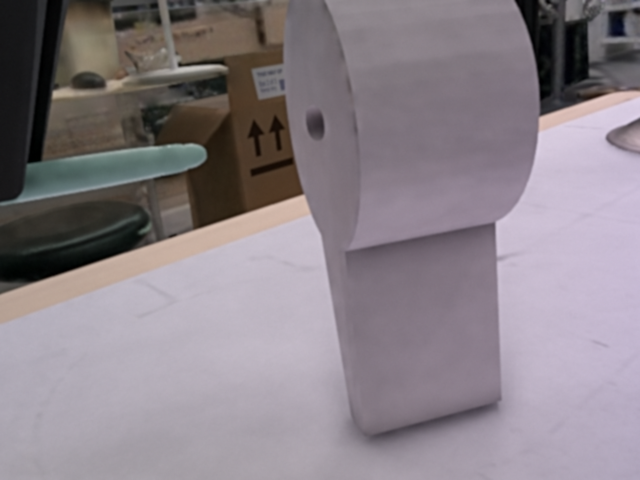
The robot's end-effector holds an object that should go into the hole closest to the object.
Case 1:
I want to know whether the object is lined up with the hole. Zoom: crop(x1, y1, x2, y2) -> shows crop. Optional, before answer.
crop(20, 0, 400, 380)
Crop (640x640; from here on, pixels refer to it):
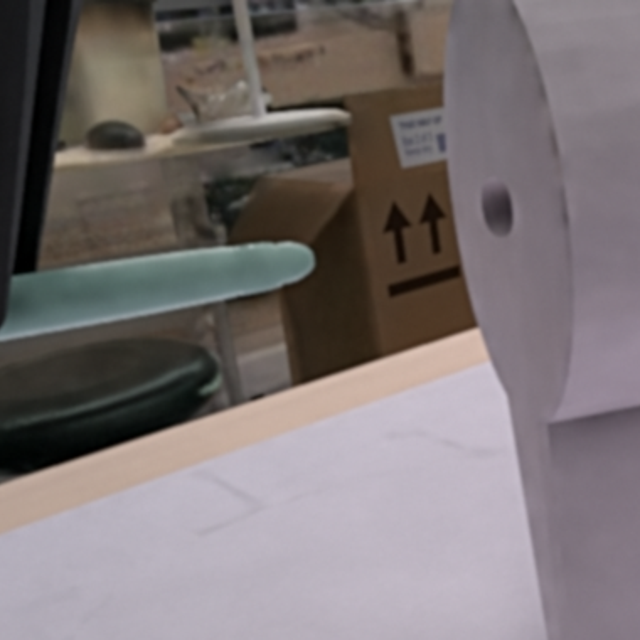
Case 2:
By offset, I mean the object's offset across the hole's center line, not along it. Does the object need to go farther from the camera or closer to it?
Farther from the camera, by 4.3 mm.
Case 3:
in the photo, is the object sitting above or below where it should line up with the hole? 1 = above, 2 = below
2
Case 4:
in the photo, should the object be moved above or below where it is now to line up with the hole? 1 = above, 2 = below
1
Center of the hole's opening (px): (496, 207)
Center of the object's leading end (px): (313, 257)
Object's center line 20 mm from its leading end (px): (173, 280)
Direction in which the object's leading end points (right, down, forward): [0.96, -0.19, 0.20]
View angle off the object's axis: 87°
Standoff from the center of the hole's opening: 29.3 mm
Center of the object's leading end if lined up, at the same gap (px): (307, 235)
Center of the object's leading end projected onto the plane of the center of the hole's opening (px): (506, 228)
